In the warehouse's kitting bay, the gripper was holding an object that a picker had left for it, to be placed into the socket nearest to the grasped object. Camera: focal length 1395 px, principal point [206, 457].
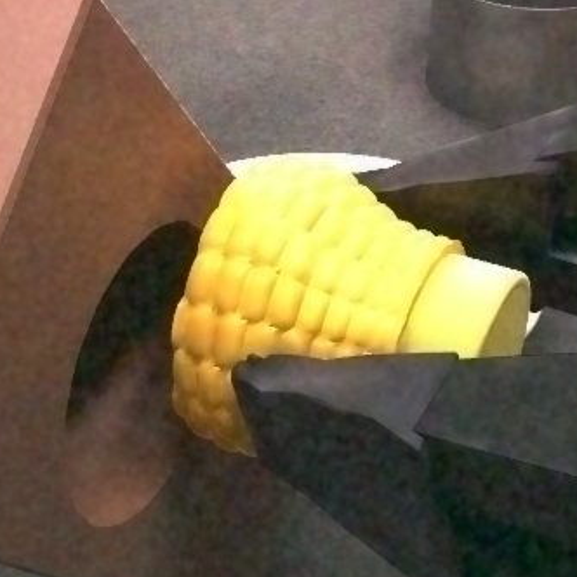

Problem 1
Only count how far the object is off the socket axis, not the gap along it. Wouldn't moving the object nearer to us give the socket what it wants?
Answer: Yes
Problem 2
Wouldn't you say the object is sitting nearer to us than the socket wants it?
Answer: No
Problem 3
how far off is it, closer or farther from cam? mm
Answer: farther, 8.7 mm
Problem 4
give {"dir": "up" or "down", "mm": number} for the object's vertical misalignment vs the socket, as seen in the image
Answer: {"dir": "up", "mm": 13.4}
